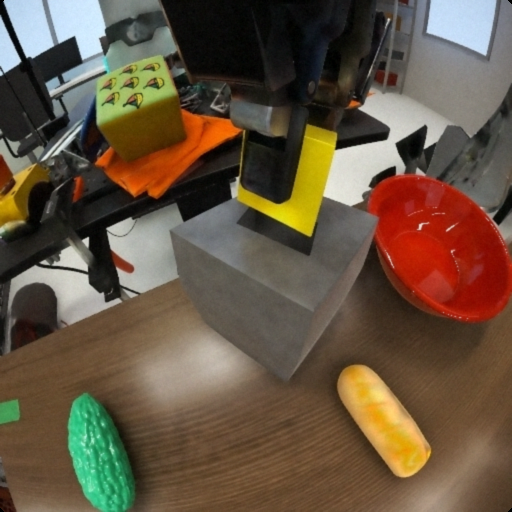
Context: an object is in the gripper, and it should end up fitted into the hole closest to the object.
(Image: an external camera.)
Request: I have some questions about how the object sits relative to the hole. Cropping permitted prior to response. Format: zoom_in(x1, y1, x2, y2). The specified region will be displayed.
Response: zoom_in(200, 150, 360, 310)
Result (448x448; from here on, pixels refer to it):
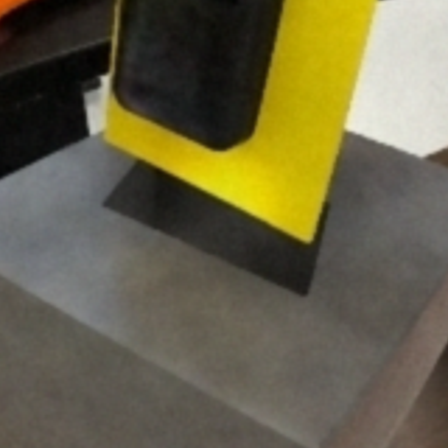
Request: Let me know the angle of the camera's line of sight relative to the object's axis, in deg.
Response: 62
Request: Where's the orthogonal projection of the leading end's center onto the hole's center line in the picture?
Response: [224, 150]
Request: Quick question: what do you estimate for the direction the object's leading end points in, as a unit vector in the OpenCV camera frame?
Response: [-0.11, 0.75, 0.66]
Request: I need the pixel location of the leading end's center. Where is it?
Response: [221, 149]
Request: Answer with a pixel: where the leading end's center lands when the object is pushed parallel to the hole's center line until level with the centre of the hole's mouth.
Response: [217, 202]
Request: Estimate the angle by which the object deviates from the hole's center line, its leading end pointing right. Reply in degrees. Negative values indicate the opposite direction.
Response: -5
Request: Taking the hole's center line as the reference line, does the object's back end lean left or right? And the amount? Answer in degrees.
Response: 5° right
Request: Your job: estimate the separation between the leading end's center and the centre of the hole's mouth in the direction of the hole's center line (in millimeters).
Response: 10.5
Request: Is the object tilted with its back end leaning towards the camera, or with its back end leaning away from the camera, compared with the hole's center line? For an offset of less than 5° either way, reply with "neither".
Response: neither
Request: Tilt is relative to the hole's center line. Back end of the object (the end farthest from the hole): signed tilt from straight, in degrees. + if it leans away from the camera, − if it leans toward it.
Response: -3°
